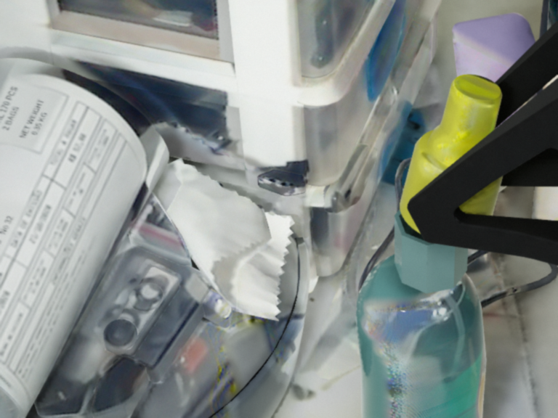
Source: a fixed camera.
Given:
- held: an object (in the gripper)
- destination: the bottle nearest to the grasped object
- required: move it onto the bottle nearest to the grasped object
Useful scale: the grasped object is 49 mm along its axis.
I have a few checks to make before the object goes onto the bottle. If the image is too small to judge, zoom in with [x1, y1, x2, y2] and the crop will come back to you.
[290, 20, 550, 280]
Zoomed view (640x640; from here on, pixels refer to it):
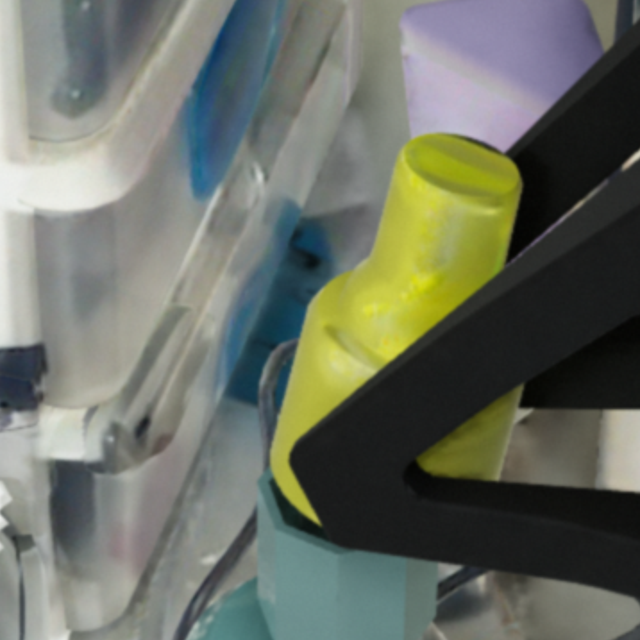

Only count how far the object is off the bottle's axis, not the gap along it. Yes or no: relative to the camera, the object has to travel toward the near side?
No

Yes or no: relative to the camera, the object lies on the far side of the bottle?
No

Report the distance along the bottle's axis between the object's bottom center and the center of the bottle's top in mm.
3.4 mm

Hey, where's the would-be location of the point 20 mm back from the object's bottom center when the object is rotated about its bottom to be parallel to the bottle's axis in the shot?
(382, 369)

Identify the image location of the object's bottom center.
(379, 484)

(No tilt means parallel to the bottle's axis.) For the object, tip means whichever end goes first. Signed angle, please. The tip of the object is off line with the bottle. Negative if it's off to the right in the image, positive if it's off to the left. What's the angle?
10.9°

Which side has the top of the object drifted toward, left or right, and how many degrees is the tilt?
Right, 10.9°

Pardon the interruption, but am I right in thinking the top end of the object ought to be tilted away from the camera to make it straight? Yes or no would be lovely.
No

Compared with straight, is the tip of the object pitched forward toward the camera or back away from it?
The tip is pitched forward toward the camera.

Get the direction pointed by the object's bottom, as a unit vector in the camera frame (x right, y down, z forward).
[-0.15, 0.79, 0.59]

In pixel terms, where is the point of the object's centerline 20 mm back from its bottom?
(412, 357)

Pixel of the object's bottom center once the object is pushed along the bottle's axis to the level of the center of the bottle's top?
(378, 502)

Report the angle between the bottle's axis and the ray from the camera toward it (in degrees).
45.4
